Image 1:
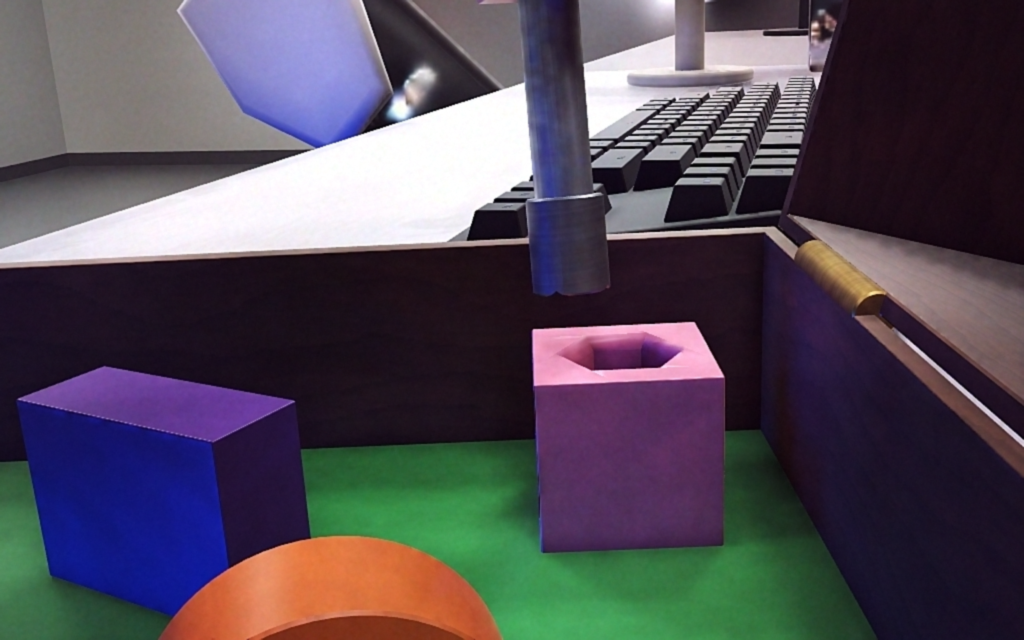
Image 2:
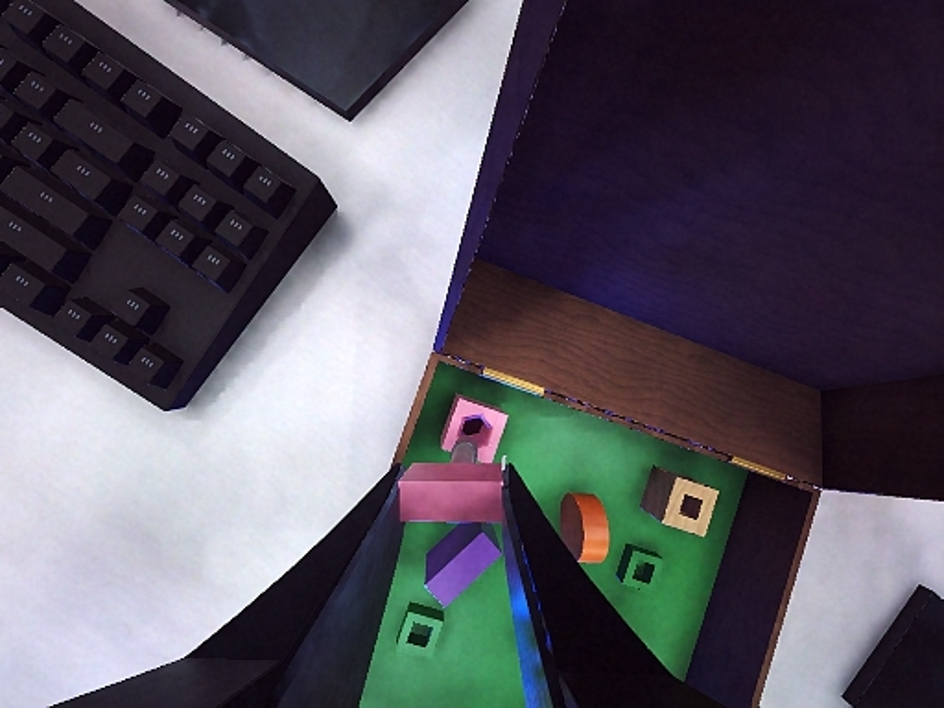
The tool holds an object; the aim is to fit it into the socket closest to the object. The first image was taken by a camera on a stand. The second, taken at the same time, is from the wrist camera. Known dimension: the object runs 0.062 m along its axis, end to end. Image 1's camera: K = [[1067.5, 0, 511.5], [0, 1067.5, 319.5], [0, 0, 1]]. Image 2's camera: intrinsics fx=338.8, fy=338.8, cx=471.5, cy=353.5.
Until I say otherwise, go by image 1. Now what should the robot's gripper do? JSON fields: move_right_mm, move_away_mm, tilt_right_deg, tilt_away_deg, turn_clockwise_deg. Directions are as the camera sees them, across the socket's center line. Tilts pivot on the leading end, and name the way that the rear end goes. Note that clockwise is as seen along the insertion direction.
{"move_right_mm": 6.8, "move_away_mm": -2.7, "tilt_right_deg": 3, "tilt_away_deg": -8, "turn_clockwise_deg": 0}

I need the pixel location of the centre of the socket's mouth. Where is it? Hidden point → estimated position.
(620, 350)

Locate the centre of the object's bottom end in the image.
(572, 291)

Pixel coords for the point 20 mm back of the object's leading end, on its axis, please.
(560, 154)

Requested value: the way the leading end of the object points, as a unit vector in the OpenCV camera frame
[0.09, 0.99, 0.14]

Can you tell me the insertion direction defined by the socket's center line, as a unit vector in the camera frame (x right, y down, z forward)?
[0.05, 0.96, 0.28]

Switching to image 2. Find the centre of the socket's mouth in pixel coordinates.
(475, 431)

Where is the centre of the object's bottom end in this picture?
(466, 447)

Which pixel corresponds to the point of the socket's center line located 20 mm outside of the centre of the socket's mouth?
(480, 441)

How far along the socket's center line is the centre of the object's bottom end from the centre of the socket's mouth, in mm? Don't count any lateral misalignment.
8.6 mm

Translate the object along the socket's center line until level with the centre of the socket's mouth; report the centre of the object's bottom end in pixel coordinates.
(464, 442)

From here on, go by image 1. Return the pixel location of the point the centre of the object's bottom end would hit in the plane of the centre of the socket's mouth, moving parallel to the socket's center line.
(574, 346)

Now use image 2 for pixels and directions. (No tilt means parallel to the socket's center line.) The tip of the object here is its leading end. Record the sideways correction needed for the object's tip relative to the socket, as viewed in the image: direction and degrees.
Left, 9°

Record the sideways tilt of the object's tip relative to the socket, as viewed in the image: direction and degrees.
Right, 9°
